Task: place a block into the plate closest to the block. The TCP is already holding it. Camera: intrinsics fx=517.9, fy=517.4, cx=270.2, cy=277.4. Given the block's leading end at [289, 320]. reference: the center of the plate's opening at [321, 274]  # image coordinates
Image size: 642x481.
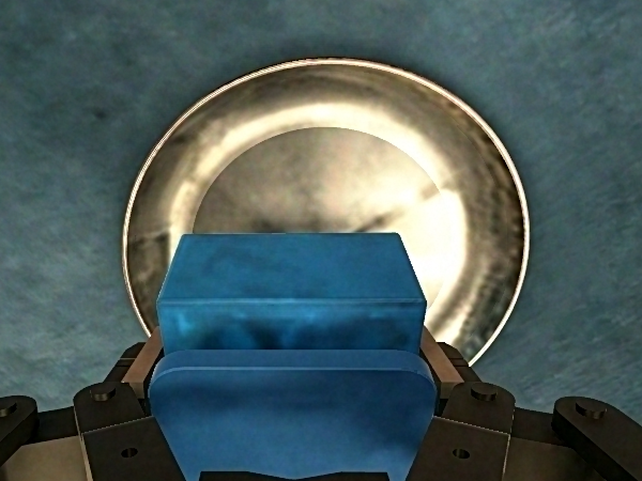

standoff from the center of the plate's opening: 18.8 mm
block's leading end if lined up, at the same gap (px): [325, 302]
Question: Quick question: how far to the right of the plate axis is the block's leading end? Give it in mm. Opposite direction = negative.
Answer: -11.4
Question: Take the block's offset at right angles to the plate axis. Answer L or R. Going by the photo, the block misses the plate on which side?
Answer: L
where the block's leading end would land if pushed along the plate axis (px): [289, 291]
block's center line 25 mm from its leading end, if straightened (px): [289, 368]
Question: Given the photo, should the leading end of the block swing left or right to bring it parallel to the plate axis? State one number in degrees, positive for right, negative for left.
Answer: 0
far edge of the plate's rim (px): [327, 422]
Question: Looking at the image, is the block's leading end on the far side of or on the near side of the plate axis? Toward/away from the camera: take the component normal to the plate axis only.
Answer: far side
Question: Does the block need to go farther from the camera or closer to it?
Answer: Closer to the camera, by 5.9 mm.
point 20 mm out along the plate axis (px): [325, 304]
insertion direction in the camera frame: [0.03, -0.46, 0.89]
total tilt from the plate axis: 4 degrees
